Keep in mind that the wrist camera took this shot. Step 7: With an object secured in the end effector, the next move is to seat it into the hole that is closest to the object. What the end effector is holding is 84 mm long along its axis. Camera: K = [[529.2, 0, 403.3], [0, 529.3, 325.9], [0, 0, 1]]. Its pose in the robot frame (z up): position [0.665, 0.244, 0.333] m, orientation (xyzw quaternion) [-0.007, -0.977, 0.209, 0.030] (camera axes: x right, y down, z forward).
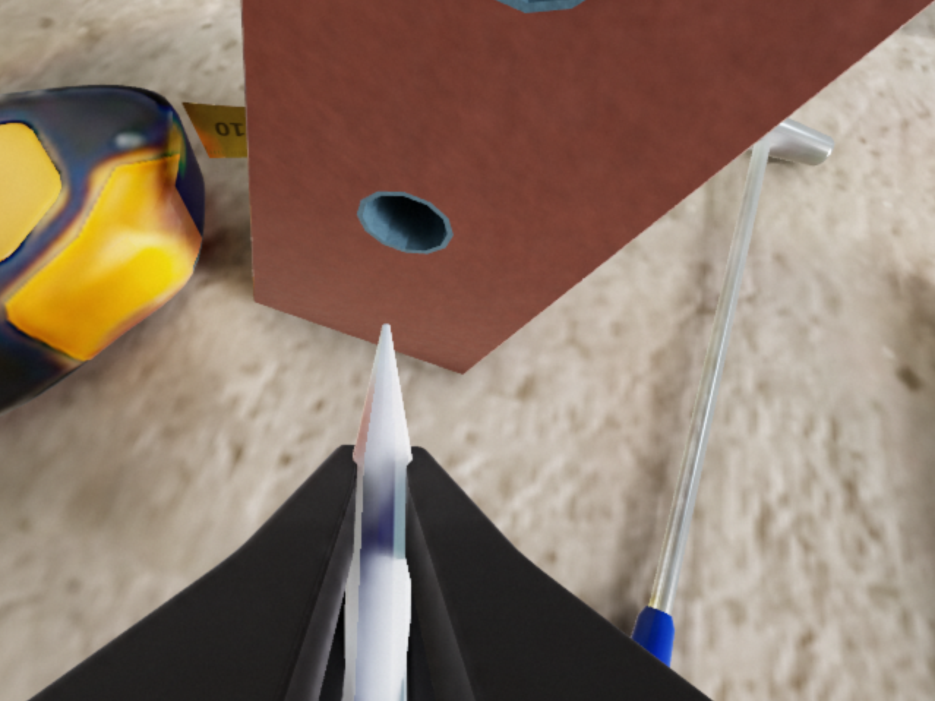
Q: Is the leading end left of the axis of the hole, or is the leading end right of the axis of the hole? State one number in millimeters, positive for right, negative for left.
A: +1.8
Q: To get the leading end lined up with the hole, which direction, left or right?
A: Left
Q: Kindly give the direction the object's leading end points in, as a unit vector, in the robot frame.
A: [-0.04, -0.99, 0.11]
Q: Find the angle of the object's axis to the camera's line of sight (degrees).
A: 72
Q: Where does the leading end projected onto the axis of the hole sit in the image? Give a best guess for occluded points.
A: x=374, y=317
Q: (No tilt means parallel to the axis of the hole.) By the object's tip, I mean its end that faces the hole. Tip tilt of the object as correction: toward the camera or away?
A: As correction, the tip should be tilted 5° away from the camera.
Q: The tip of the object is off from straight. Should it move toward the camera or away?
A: away
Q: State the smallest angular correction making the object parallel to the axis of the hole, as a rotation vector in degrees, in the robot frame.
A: [6, -2, -14]
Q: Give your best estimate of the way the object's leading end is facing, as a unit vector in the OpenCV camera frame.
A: [0.02, -0.95, 0.31]
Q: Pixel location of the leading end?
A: x=386, y=325
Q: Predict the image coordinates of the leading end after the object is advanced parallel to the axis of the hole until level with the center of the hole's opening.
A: x=414, y=233
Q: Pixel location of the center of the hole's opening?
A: x=404, y=224
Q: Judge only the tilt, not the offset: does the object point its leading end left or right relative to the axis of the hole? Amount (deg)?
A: 15° left
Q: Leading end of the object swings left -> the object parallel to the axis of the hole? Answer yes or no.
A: No
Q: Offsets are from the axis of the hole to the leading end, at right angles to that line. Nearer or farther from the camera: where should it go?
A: nearer
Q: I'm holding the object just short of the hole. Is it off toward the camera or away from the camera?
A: It's off away from the camera.
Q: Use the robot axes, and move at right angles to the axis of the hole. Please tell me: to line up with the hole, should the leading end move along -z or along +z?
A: +z
